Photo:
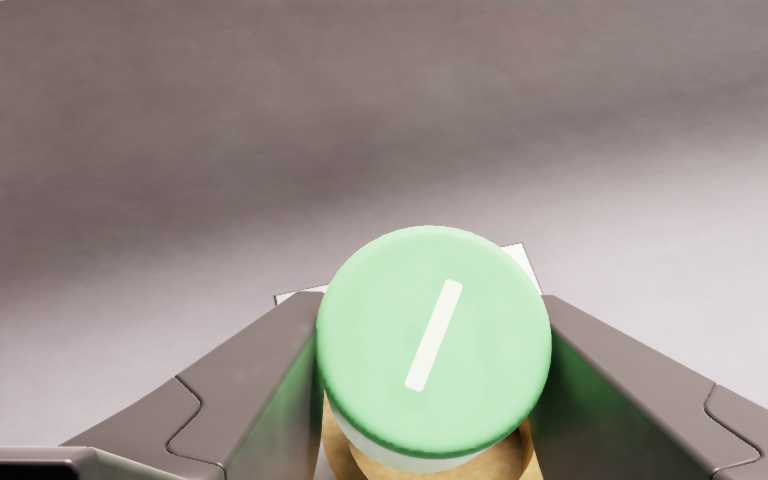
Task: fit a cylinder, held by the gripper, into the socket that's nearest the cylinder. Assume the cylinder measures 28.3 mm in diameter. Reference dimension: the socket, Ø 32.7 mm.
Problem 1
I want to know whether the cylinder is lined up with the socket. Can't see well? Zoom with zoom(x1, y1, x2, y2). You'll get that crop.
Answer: zoom(130, 20, 590, 480)
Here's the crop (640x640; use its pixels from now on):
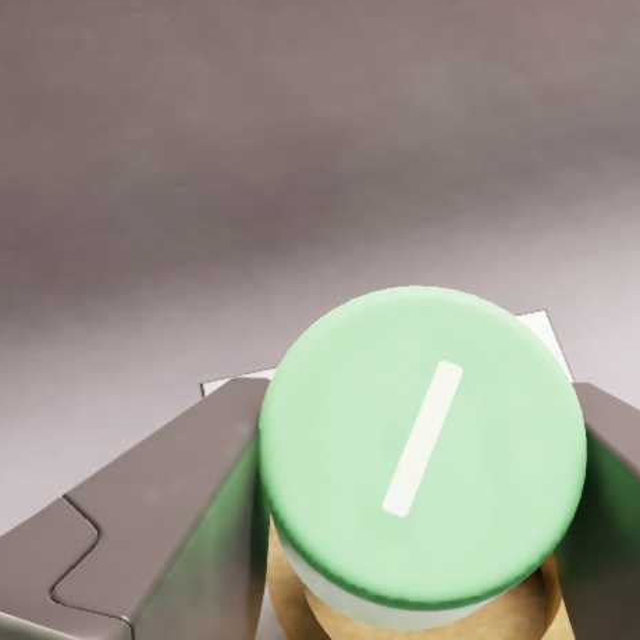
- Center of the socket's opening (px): (432, 547)
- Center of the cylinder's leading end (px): (402, 496)
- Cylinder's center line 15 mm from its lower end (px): (412, 468)
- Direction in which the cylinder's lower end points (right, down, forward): [-0.02, 0.34, 0.94]
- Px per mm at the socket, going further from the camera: 7.9
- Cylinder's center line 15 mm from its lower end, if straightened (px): (409, 436)
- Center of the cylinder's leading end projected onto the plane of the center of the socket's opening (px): (397, 545)

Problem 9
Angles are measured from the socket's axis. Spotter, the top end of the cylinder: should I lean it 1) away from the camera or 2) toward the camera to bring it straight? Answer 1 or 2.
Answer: 1

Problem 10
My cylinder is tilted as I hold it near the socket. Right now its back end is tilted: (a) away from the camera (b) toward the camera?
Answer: b

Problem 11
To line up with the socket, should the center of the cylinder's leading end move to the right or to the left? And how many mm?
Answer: 4 mm right

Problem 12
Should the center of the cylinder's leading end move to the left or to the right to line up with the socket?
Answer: Right
